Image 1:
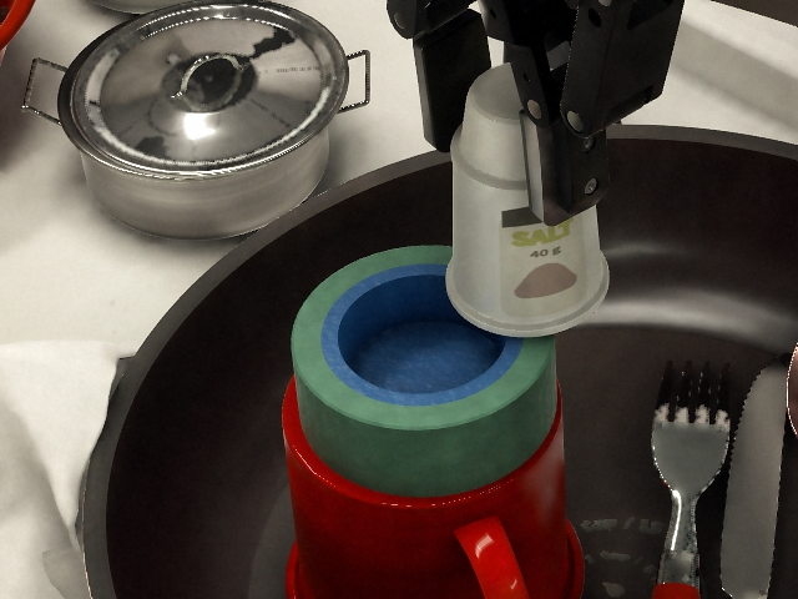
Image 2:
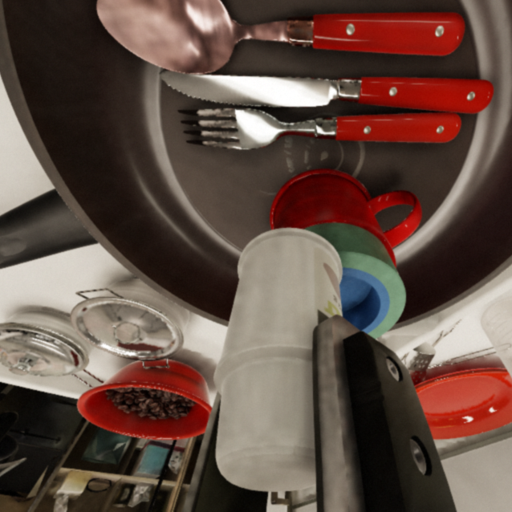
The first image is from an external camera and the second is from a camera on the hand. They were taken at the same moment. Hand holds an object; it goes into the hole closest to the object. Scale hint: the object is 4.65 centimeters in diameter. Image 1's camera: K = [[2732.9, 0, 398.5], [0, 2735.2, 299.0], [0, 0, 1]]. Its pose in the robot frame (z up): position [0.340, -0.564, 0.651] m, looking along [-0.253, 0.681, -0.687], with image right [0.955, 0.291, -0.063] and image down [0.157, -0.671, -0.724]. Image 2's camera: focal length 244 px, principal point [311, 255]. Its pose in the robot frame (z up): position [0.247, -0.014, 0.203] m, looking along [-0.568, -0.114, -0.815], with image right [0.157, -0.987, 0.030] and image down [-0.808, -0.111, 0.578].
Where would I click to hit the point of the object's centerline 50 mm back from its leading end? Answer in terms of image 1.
[521, 147]

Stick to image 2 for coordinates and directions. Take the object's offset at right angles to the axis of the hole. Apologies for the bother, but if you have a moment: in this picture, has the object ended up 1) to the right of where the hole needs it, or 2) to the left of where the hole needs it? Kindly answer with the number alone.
2

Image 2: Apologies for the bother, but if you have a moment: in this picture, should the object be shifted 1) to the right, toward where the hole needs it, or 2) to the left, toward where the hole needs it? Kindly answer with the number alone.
1

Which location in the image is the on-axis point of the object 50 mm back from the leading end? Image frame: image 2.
[283, 382]

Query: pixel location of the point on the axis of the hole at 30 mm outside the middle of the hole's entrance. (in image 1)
[416, 254]

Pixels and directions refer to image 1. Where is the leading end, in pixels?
[527, 281]

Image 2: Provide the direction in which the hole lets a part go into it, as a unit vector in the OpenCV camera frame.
[-0.03, -0.58, 0.82]

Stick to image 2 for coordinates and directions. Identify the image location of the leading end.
[290, 272]

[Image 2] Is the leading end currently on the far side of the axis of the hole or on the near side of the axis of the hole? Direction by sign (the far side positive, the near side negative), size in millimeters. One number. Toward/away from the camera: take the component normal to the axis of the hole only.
-28.5

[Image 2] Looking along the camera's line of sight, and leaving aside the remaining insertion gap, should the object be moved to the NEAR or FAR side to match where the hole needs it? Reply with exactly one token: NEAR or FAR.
FAR

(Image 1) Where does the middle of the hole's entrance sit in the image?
[422, 333]

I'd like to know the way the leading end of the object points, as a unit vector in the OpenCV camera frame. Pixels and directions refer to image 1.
[0.07, 0.73, 0.68]

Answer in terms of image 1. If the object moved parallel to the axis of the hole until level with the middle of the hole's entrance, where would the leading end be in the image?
[527, 284]

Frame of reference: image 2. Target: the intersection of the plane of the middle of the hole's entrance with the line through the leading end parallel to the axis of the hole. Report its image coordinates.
[290, 270]

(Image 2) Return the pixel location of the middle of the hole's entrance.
[334, 310]

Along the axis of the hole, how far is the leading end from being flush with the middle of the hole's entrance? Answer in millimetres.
1.2 mm
